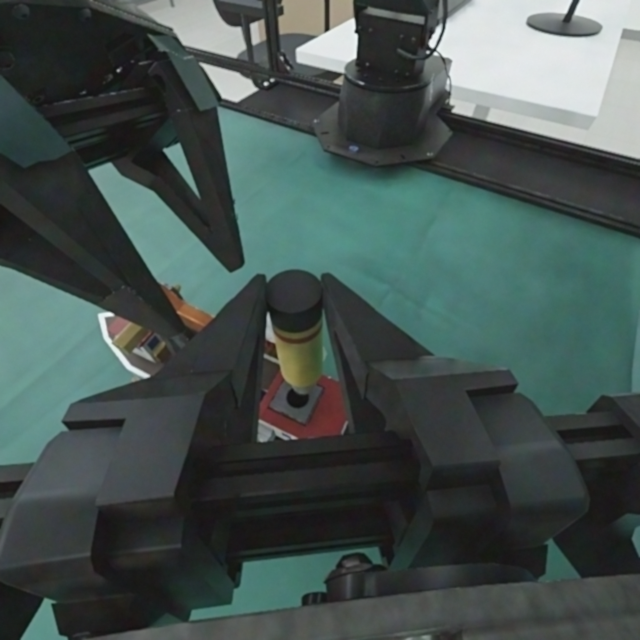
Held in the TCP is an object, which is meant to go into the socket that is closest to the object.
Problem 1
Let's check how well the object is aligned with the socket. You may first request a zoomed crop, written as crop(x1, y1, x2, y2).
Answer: crop(250, 330, 370, 450)
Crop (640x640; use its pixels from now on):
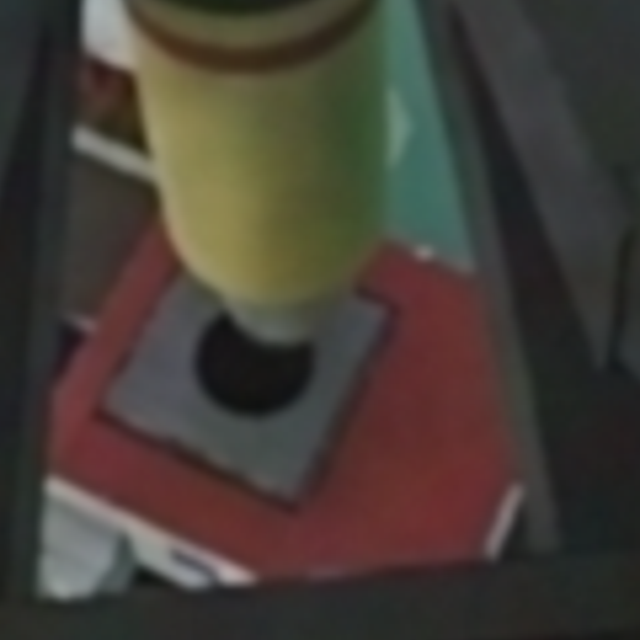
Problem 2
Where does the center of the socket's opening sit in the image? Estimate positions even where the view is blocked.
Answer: [255, 358]
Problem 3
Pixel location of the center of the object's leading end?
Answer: [290, 293]
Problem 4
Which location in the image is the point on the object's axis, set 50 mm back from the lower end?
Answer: [261, 41]
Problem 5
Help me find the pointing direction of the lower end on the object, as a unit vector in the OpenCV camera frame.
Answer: [0.01, 0.59, 0.81]
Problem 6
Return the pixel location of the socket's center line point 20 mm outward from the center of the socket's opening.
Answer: [244, 291]
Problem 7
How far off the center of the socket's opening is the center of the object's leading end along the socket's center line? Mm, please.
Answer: 23 mm
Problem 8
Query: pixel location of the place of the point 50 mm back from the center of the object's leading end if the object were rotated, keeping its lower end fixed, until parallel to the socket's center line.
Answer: [266, 55]
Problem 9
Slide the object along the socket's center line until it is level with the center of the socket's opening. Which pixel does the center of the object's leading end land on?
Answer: [297, 371]
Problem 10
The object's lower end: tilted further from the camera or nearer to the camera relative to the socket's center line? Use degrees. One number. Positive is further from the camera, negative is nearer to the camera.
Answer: -2
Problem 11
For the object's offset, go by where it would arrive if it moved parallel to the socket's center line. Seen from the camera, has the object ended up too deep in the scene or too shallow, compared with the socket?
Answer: Too shallow
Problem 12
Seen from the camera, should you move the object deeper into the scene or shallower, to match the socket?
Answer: Deeper
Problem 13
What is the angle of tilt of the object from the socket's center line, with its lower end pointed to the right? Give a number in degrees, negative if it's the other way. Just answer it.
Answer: 0
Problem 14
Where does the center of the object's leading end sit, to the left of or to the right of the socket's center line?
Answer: right
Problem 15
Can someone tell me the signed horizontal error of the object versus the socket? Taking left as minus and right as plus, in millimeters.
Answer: +5 mm
